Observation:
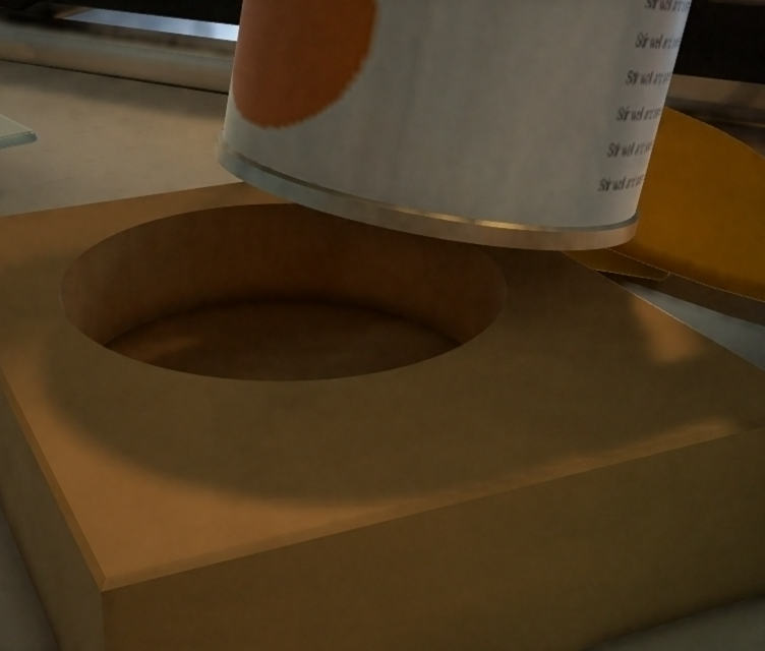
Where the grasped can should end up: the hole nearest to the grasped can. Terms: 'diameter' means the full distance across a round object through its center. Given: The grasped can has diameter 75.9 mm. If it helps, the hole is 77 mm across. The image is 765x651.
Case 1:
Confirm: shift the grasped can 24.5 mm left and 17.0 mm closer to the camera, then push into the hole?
No. Swing the grasped can's upper end 9° left and 7° closer to the camera, pivoting on its leading end. Then make that move, and slide it straight in.
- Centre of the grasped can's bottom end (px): [422, 185]
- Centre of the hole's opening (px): [281, 278]
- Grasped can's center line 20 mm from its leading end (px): [445, 74]
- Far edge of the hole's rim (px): [292, 203]
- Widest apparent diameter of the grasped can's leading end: 427 px
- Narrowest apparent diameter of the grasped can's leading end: 85 px
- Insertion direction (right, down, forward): [0.02, 0.90, 0.43]
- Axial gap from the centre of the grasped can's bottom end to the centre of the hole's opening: 11.6 mm
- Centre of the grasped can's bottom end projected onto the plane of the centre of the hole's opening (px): [419, 244]
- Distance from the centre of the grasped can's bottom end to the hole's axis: 29.8 mm
